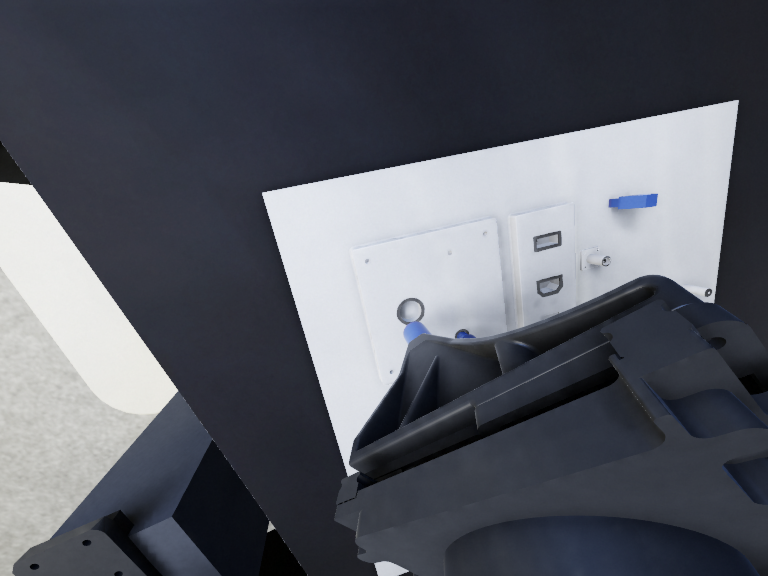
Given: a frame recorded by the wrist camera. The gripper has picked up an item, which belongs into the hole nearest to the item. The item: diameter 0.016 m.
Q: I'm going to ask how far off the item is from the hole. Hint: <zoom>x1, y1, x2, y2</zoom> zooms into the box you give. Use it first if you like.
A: <zoom>360, 270, 460, 370</zoom>
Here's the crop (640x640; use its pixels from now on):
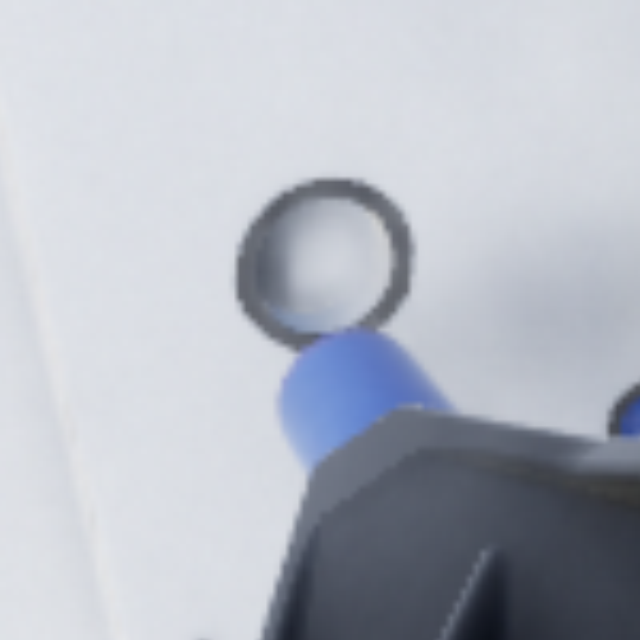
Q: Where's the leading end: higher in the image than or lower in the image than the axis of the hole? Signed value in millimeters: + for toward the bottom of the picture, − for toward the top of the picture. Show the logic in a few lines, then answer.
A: Leading end at (350, 400), hole at (325, 267)
Gap along the axis ≈ 26.9 mm
Pushed straight in, it lands at (286, 312)
Its miss has a component of 42.5 px toward the bottom of the picture
Scale that way ≈ 8.01 px/mm
Offset = 42.5 / 8.01 = 5.3 mm
Answer: +5.3
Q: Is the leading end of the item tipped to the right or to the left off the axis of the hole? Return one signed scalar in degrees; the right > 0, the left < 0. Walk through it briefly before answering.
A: Leading end at (350, 400)
10 mm back along its center line: (377, 438)
If it were straight, that would be at (378, 439)
The difference has a component of 1.2 px to the left
At about 9.72 px/mm, that's 1.2 / 9.72 = 0.1 mm
Its tail end leans asin(0.1 / 10) = 1° that way, so its leading end points to the right
Answer: +1
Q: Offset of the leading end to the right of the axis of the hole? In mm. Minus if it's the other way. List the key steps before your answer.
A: Leading end at (350, 400), hole at (325, 267)
Gap along the axis ≈ 26.9 mm
Pushed straight in, it lands at (286, 312)
Its miss has a component of 37.8 px to the left
Scale that way ≈ 8.21 px/mm
Offset = 37.8 / 8.21 = 4.6 mm
Answer: -4.6
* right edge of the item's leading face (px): (424, 395)
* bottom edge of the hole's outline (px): (323, 336)
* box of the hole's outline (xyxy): [254, 199, 394, 336]
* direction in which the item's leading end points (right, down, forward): [-0.17, -0.23, 0.96]
